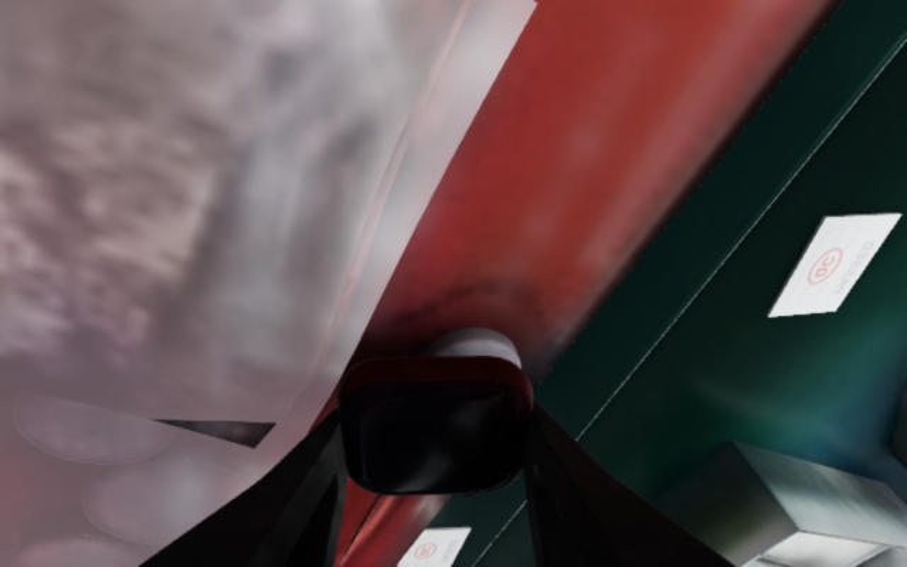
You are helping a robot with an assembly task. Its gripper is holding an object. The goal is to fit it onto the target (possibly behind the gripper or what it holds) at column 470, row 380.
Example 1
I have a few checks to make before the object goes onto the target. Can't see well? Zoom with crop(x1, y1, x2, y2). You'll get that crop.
crop(250, 197, 620, 567)
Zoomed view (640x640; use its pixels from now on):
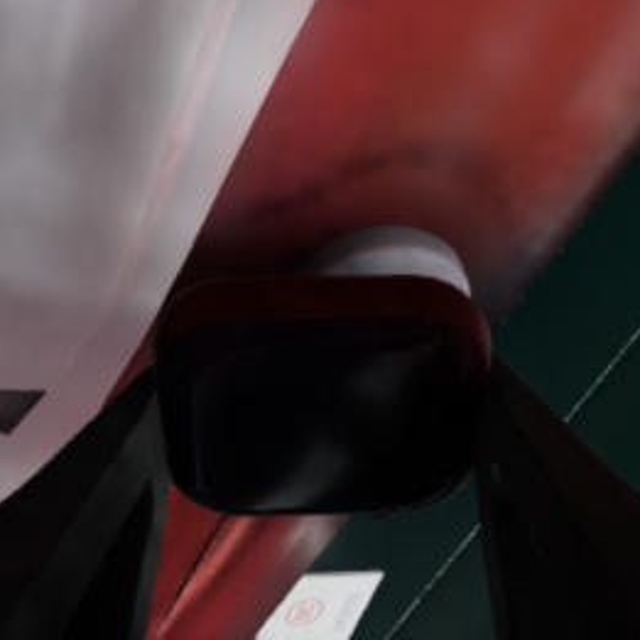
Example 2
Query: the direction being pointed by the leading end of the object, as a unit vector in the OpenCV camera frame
[-0.04, -0.52, 0.86]
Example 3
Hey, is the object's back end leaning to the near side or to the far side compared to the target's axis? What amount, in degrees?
near side, 6 deg
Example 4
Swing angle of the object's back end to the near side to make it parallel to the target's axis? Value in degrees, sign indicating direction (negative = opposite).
-6
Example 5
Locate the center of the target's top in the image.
(381, 317)
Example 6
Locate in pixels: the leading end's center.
(322, 366)
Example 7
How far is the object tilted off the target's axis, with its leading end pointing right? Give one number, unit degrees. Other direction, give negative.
7
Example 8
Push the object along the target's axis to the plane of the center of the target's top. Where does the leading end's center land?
(310, 303)
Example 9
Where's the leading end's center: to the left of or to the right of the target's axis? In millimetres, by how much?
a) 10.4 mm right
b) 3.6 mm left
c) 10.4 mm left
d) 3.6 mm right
c
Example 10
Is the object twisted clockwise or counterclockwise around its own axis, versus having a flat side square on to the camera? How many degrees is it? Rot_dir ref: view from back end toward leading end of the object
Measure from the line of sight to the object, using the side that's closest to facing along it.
0 deg
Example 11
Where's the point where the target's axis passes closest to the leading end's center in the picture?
(398, 379)
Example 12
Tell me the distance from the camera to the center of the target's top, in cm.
13.3 cm
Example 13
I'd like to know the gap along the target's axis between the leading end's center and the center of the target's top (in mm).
12.2 mm
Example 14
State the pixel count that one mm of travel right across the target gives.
6.2
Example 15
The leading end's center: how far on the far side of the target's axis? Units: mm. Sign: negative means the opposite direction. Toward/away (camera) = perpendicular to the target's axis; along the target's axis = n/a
-7.1
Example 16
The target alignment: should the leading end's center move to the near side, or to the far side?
far side
